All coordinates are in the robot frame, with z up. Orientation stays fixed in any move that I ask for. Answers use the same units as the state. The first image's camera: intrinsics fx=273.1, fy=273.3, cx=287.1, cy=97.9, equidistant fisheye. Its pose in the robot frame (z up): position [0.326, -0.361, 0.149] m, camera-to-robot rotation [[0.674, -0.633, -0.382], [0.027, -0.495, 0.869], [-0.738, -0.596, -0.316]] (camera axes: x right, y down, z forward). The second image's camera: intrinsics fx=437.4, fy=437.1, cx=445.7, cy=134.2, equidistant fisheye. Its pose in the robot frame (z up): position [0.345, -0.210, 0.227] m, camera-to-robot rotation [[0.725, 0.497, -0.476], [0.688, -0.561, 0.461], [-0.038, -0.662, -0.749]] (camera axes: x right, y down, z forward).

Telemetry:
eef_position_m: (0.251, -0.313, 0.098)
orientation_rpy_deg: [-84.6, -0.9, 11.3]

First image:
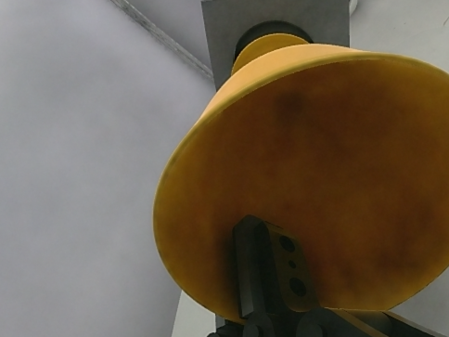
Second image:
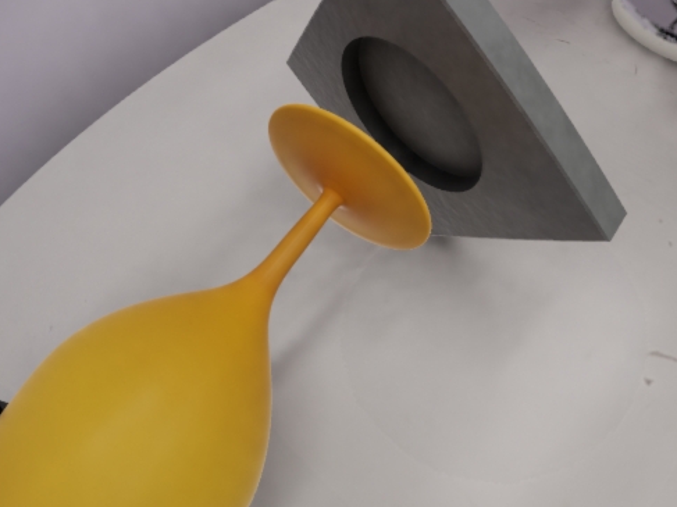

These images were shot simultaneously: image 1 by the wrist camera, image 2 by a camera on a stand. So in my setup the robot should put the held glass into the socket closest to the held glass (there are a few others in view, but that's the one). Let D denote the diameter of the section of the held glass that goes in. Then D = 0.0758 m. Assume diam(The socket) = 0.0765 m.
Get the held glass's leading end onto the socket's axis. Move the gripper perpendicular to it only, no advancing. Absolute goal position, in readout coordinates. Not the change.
(0.252, -0.313, 0.104)
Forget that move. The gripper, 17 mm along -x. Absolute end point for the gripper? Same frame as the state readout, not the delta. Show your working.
Now at (0.251, -0.313, 0.098)
Move by (-0.017, 0.000, 0.000)
x: 0.251 - 0.017 = 0.234
y: -0.313 + 0.000 = -0.313
z: 0.098 + 0.000 = 0.098
Final answer: (0.234, -0.313, 0.098)
